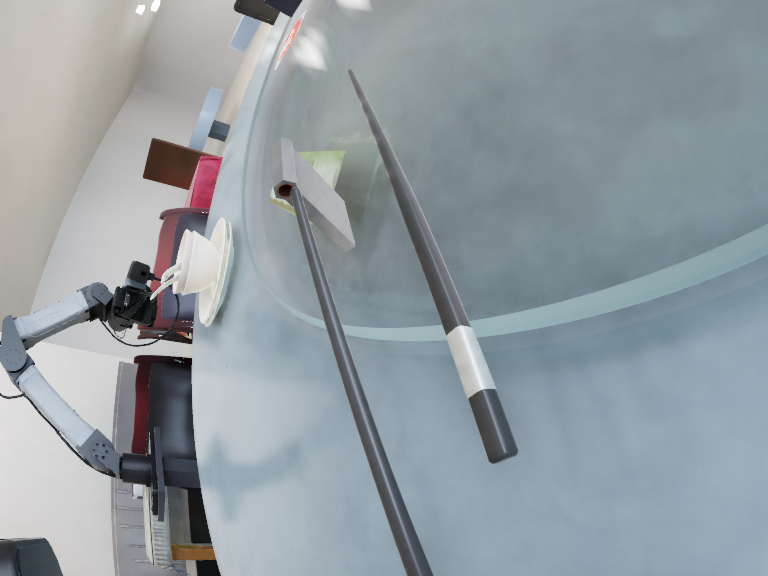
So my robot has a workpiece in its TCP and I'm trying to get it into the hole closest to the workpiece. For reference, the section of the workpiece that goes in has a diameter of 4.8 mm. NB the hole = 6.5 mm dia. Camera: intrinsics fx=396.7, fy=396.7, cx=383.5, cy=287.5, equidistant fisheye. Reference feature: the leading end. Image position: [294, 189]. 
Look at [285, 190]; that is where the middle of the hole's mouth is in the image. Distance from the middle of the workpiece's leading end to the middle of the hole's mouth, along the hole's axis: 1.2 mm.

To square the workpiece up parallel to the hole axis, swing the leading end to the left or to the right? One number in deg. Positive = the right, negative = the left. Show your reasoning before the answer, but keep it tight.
Leading end at [294, 189]
50 mm back along its center line: [322, 286]
If it were straight, that would be at [304, 276]
The difference has a component of 16.4 px to the right
At about 2.82 px/mm, that's 16.4 / 2.82 = 5.8 mm
Its tail end leans asin(5.8 / 50) = 7° that way, so its leading end points to the left
So: 7

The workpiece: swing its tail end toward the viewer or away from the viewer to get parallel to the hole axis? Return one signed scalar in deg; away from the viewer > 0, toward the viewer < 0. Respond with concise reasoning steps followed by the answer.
Leading end at [294, 189]
50 mm back along its center line: [322, 286]
If it were straight, that would be at [304, 276]
The difference has a component of 15.1 px away from the viewer
At about 1.83 px/mm, that's 15.1 / 1.83 = 8.3 mm
Its tail end leans asin(8.3 / 50) = 10° that way, so its leading end points toward the viewer
So: -10

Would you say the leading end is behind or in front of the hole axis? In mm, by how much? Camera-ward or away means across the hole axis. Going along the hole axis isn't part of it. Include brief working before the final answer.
Leading end at [294, 189], hole at [285, 190]
Gap along the axis ≈ 1.2 mm
Pushed straight in, it lands at [294, 187]
Its miss has a component of 1.7 px toward the viewer
Scale that way ≈ 1.84 px/mm
Offset = 1.7 / 1.84 = 0.9 mm
So: In front, 0.9 mm
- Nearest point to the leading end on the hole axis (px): [286, 192]
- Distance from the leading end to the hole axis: 3.9 mm
